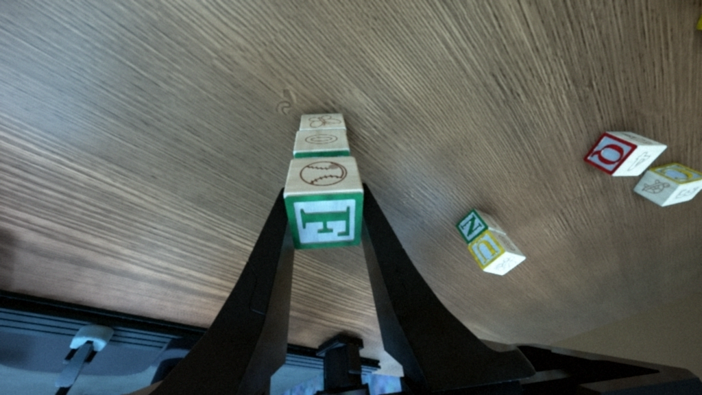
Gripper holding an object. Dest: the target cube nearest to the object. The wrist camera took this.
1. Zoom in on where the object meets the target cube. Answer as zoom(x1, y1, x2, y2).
zoom(260, 130, 400, 270)
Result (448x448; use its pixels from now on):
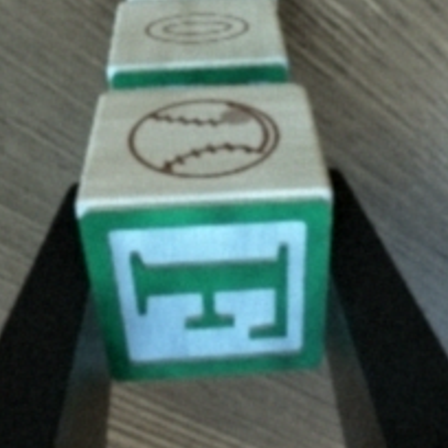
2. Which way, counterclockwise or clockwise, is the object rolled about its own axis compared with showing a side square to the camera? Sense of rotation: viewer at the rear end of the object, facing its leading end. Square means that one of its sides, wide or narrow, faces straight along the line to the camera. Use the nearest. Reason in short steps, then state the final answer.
Across its leading end, its midline runs from (115, 172) to (301, 164)
Square to the camera, that would run from (115, 170) to (301, 166)
So it's rolled about 2° counterclockwise
Answer: Counterclockwise
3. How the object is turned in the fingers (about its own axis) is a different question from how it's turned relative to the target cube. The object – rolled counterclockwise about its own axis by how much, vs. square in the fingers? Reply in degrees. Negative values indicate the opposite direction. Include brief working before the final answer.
Across its leading end, its midline runs from (115, 172) to (301, 164)
Square in the fingers, that would run from (115, 174) to (301, 163)
So it's rolled about 1° clockwise
Answer: -1
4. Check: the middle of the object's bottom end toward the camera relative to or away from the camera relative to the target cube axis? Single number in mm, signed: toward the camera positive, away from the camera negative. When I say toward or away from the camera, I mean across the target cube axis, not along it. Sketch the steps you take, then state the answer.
Leading end at (209, 168), target cube at (205, 144)
Gap along the axis ≈ 12.7 mm
Pushed straight on, it lands at (207, 125)
Its miss has a component of 18.1 px toward the camera
Scale that way ≈ 4.95 px/mm
Offset = 18.1 / 4.95 = 3.7 mm
Answer: +3.7
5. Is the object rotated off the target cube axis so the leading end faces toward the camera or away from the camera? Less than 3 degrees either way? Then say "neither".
neither
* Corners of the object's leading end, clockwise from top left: (101, 88), (303, 81), (299, 235), (126, 245)
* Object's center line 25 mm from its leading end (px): (212, 274)
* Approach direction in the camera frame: [-0.12, -0.62, 0.78]
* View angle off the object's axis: 33 degrees
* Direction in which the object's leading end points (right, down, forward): [-0.10, -0.60, 0.79]
